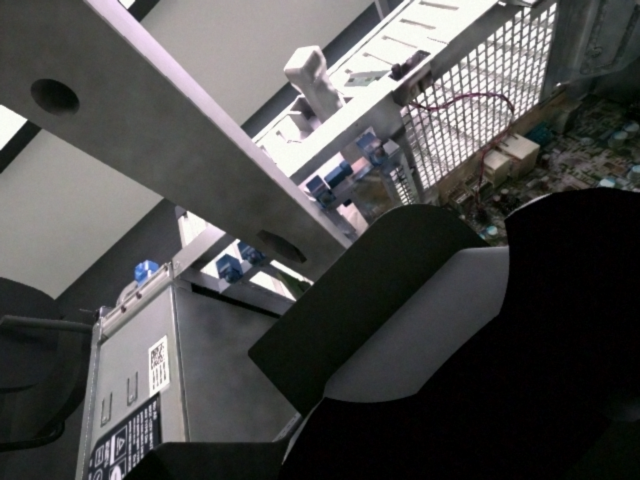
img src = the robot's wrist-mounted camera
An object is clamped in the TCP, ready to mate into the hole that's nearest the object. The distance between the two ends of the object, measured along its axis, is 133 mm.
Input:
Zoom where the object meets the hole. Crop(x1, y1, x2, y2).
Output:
crop(220, 220, 330, 330)
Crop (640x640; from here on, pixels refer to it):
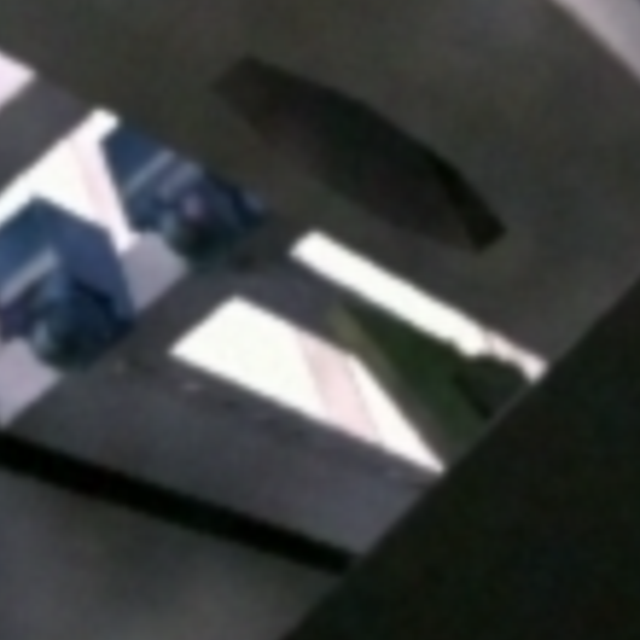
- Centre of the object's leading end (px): (431, 341)
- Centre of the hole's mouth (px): (376, 165)
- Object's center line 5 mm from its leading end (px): (470, 389)
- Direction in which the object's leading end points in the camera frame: [-0.62, -0.63, 0.46]
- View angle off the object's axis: 65 degrees

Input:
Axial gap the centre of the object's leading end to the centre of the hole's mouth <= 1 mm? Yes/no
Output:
No
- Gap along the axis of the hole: 10.0 mm
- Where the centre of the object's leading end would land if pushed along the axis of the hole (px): (386, 246)
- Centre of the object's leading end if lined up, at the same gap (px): (423, 262)
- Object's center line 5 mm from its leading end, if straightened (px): (455, 393)

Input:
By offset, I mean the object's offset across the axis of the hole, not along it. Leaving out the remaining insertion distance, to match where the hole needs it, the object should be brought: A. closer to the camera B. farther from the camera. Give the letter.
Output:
A

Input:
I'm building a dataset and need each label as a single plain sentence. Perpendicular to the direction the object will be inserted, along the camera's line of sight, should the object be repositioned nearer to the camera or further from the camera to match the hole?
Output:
It should be repositioned nearer to the camera.

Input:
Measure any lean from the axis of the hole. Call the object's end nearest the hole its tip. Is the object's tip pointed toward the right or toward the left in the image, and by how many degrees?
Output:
Toward the left, 13°

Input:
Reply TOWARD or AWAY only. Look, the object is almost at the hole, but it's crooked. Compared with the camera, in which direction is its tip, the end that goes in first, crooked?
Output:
TOWARD
